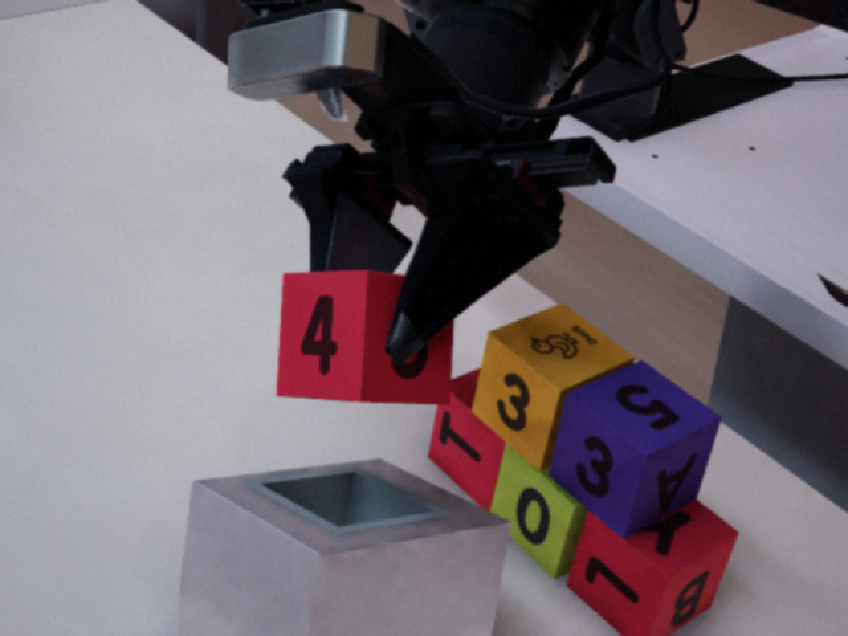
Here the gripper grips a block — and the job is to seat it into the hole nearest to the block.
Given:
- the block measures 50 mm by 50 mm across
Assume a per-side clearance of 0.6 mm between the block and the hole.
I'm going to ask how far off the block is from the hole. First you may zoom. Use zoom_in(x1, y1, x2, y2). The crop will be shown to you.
zoom_in(100, 240, 470, 610)
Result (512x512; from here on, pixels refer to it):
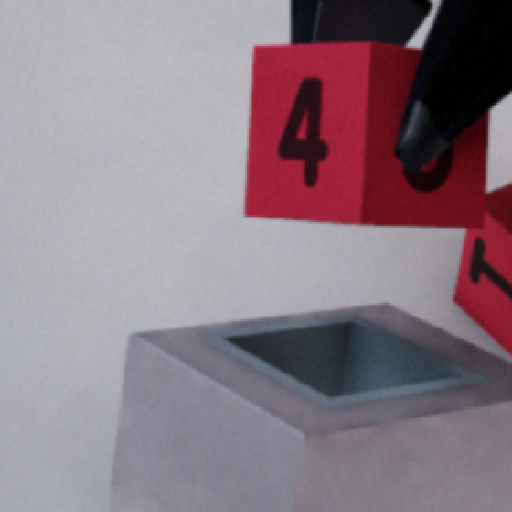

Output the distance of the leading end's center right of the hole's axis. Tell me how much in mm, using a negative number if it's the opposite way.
0.7

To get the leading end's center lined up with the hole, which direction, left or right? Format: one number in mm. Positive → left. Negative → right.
0.7

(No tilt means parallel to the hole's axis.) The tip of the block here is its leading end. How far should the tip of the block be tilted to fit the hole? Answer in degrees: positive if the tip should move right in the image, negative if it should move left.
-5°

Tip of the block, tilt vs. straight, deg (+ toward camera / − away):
13°

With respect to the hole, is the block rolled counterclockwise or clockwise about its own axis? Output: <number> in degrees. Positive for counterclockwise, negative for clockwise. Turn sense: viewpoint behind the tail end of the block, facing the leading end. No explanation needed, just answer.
2
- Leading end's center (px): (364, 222)
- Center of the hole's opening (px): (341, 357)
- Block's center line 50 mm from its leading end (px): (373, 51)
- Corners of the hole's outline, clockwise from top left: (221, 337), (353, 321), (462, 376), (329, 397)
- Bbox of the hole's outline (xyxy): [221, 321, 462, 397]
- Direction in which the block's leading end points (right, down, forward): [-0.05, 1.00, -0.04]

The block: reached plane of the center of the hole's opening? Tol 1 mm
No
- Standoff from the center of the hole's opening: 41.6 mm
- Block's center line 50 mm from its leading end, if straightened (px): (388, 54)
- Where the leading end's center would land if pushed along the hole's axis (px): (344, 357)
